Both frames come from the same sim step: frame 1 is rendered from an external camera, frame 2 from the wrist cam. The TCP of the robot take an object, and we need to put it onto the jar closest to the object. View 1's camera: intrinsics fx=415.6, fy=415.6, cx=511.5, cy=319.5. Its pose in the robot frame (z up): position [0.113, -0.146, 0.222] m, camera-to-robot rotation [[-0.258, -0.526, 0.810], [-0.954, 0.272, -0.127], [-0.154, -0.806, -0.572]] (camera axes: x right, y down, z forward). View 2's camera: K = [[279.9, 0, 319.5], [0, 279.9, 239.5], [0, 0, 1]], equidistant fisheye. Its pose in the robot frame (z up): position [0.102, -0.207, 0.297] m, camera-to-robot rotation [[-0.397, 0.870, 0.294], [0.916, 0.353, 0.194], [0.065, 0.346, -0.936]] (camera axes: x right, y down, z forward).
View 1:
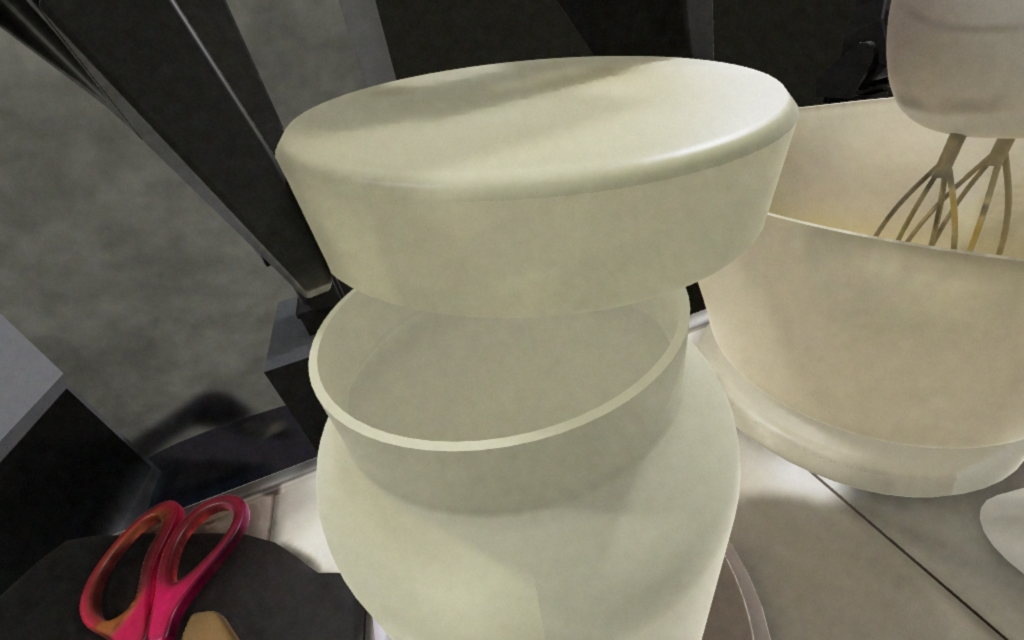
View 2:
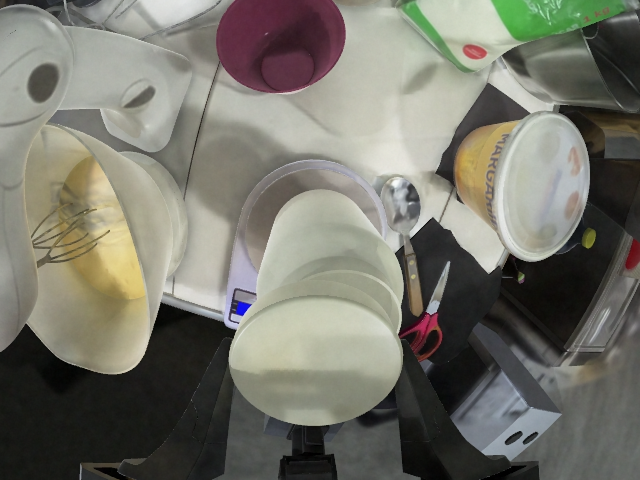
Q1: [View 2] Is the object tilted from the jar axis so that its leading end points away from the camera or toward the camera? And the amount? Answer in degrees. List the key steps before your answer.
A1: Leading end at (315, 353)
10 mm back along its center line: (316, 367)
If it were straight, that would be at (316, 368)
The difference has a component of 1.3 px toward the camera
At about 1.49 px/mm, that's 1.3 / 1.49 = 0.9 mm
Its rear end leans asin(0.9 / 10) = 5° that way, so its leading end points away from the camera
=> away, 5 degrees
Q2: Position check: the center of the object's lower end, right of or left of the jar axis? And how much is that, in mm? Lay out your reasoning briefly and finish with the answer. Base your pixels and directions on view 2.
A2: Leading end at (315, 353), jar at (337, 329)
Gap along the axis ≈ 18.1 mm
Pushed straight on, it lands at (313, 330)
Its miss has a component of 23.6 px left
Scale that way ≈ 1.88 px/mm
Offset = 23.6 / 1.88 = 12.6 mm
=> left, 12.6 mm
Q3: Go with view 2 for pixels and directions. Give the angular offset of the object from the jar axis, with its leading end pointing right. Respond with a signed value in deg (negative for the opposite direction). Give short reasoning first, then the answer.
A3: Leading end at (315, 353)
10 mm back along its center line: (316, 367)
If it were straight, that would be at (316, 368)
The difference has a component of 0.2 px left
At about 2.22 px/mm, that's 0.2 / 2.22 = 0.1 mm
Its rear end leans asin(0.1 / 10) = 1° that way, so its leading end points right
=> 1
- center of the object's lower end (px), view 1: (529, 188)
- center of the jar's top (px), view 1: (493, 299)
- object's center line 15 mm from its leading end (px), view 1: (524, 99)
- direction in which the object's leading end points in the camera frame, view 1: [0.08, 0.78, 0.62]
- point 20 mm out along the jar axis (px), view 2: (342, 355)
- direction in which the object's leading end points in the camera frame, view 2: [-0.04, -0.26, 0.96]
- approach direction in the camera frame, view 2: [-0.06, -0.35, 0.94]
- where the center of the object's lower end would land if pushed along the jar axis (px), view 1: (540, 272)
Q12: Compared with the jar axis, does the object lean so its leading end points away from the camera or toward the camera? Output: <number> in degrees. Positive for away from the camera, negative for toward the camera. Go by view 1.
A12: 4
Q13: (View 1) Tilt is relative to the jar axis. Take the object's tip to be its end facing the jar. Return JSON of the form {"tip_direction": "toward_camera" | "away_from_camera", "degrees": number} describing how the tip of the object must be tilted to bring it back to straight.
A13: {"tip_direction": "toward_camera", "degrees": 4}
